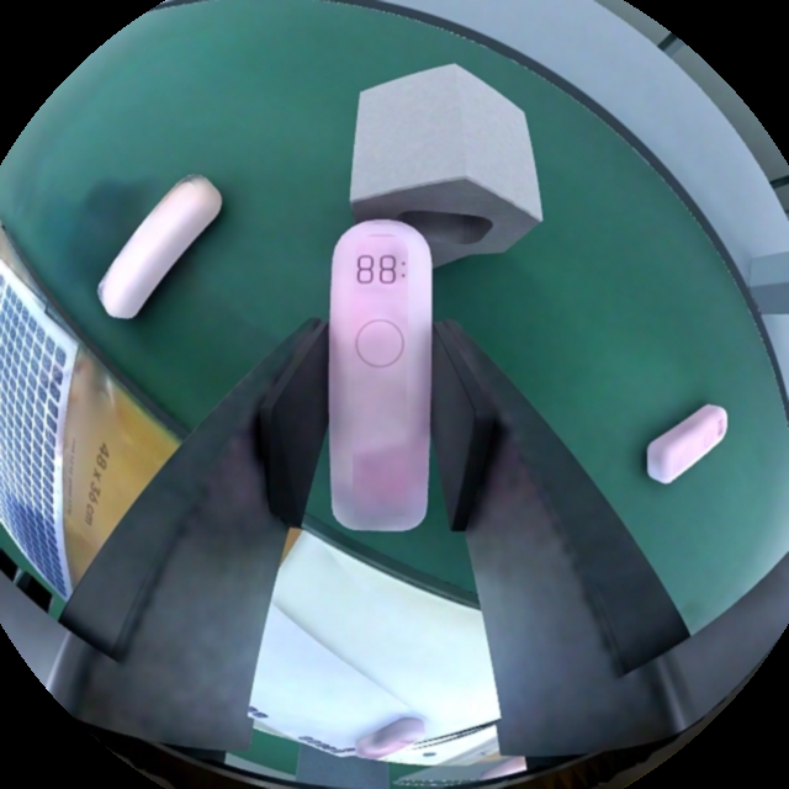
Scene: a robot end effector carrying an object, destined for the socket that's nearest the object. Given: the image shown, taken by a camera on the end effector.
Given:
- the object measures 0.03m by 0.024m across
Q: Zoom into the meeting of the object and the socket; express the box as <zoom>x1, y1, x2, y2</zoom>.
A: <zoom>170, 150, 570, 550</zoom>
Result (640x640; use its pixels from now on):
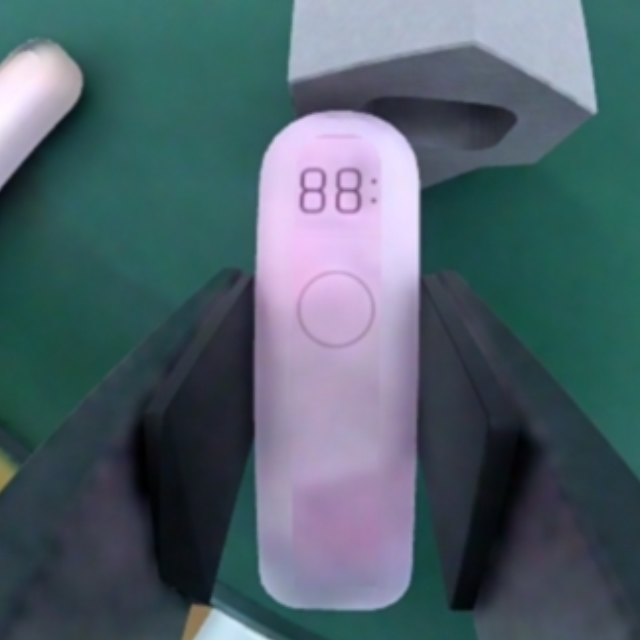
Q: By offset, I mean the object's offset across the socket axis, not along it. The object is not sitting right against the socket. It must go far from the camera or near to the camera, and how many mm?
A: Far from the camera, by 3.8 mm.
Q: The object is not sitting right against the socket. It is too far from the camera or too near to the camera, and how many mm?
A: Too near to the camera, by 3.8 mm.
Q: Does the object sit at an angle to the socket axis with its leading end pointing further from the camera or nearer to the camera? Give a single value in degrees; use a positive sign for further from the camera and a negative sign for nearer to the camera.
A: 2
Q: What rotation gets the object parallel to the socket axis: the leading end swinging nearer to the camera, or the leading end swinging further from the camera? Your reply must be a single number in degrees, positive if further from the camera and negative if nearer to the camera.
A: -2
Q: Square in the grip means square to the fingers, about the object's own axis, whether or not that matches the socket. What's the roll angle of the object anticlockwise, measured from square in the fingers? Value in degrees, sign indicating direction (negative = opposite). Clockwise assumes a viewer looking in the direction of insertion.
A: 0
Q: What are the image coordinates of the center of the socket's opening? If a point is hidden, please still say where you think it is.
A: (435, 125)
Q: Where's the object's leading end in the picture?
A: (341, 126)
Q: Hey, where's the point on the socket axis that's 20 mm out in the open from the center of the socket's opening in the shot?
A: (435, 213)
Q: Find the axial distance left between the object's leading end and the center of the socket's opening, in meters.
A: 0.0021 m
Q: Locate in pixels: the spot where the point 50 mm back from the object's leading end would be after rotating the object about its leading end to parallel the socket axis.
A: (335, 368)
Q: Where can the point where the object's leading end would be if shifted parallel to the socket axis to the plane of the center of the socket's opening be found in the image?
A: (341, 117)
